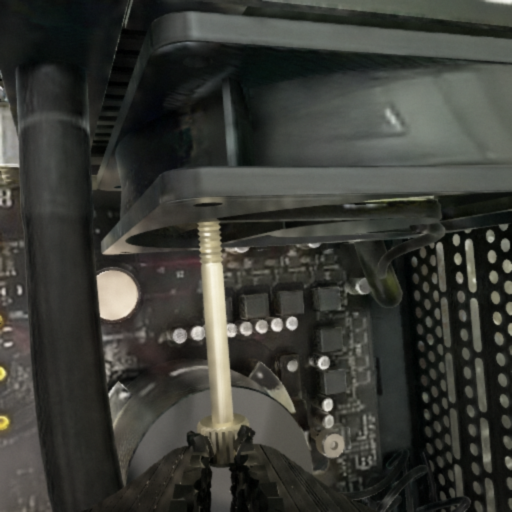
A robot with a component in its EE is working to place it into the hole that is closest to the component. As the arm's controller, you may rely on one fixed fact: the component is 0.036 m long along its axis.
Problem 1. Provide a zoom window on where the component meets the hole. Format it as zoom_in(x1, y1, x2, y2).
zoom_in(0, 110, 290, 400)
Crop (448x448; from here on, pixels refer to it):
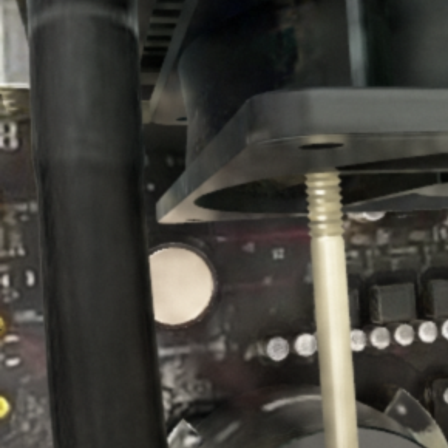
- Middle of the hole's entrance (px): [320, 145]
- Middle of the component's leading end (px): [321, 168]
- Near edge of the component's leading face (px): [321, 167]
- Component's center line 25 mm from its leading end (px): [340, 427]
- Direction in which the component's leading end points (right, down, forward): [-0.07, -1.00, -0.04]
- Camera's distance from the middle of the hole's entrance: 8.3 cm
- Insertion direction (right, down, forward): [-0.08, -1.00, 0.02]
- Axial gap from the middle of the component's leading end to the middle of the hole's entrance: 2 mm
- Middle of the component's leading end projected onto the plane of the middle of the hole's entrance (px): [320, 148]
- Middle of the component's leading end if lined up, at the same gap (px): [322, 166]
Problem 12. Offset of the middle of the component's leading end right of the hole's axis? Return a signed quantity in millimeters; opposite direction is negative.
0
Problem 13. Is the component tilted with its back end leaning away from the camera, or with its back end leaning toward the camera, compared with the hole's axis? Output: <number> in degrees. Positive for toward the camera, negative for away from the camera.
-3.3
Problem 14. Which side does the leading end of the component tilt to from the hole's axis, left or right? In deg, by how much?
Right, 0.1°
